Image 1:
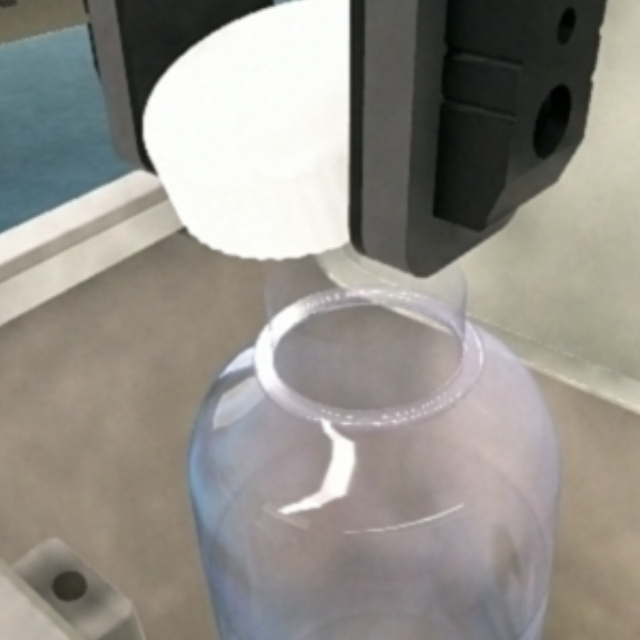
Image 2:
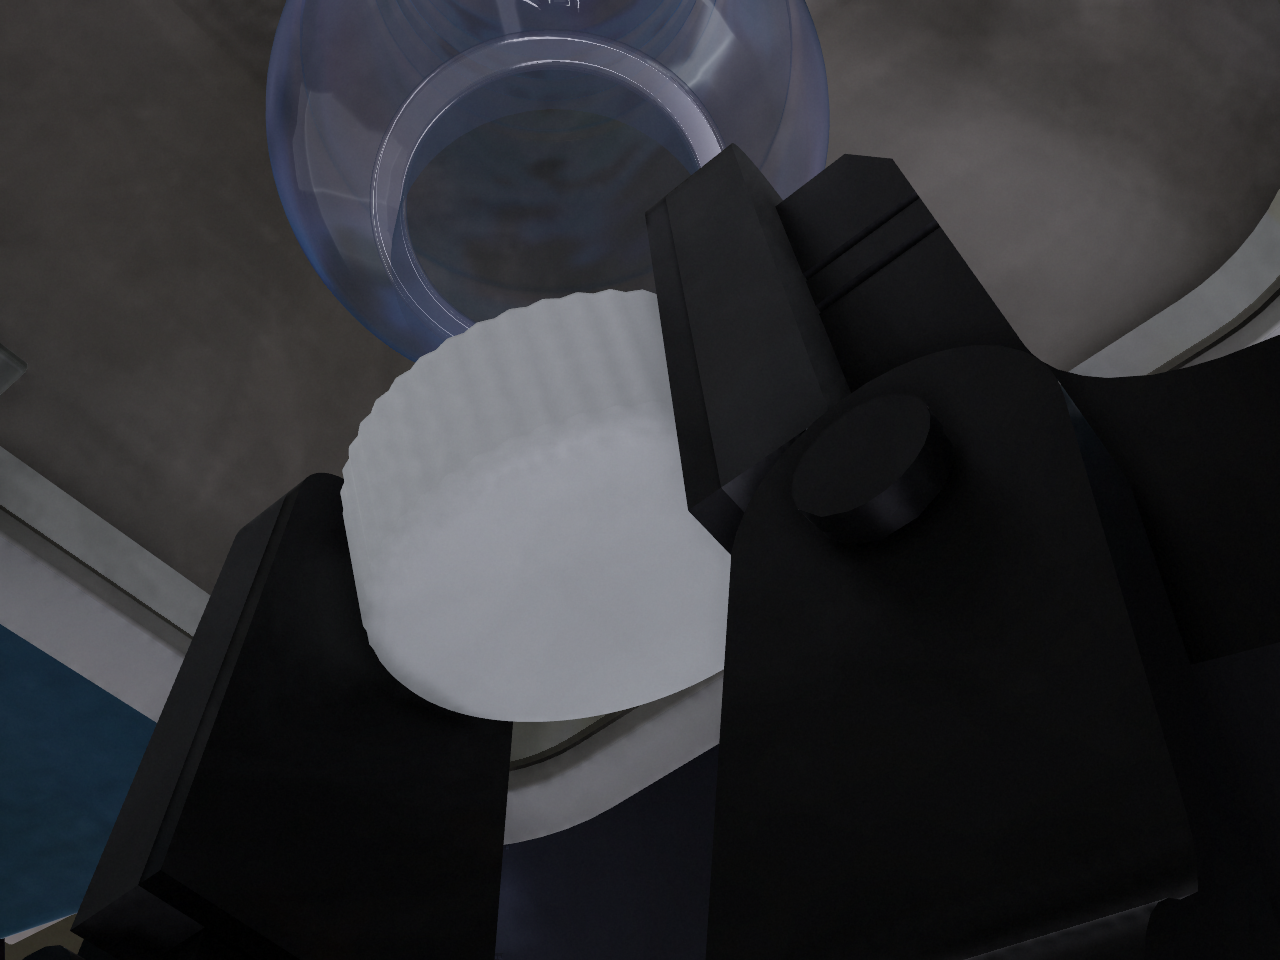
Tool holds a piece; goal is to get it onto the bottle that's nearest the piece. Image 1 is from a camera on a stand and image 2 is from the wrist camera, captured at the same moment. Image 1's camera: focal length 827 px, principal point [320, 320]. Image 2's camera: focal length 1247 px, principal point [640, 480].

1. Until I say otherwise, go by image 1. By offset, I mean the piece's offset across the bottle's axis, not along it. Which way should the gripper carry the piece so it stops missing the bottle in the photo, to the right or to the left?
It should carry it to the right.
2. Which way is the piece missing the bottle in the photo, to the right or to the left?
It's missing it to the left.
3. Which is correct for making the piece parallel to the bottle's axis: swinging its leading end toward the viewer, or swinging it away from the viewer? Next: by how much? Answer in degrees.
13.4 degrees toward
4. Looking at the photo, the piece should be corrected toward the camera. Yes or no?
No
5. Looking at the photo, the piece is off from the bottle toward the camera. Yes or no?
Yes
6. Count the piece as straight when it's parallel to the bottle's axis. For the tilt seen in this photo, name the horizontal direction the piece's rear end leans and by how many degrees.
Left, 11.5°
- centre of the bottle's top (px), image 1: [367, 346]
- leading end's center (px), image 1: [307, 158]
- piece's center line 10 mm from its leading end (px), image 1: [281, 83]
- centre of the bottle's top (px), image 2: [555, 219]
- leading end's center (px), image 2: [575, 467]
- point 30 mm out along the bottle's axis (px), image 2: [565, 409]
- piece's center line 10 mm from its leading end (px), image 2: [612, 582]
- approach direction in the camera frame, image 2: [-0.08, -0.58, 0.81]
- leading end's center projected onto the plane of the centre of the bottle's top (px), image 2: [564, 283]
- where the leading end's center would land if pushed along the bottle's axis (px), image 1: [324, 355]
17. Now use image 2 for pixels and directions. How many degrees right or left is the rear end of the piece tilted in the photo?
10.9° right.
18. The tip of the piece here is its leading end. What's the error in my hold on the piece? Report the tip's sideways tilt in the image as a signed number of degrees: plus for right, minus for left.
-10.9°
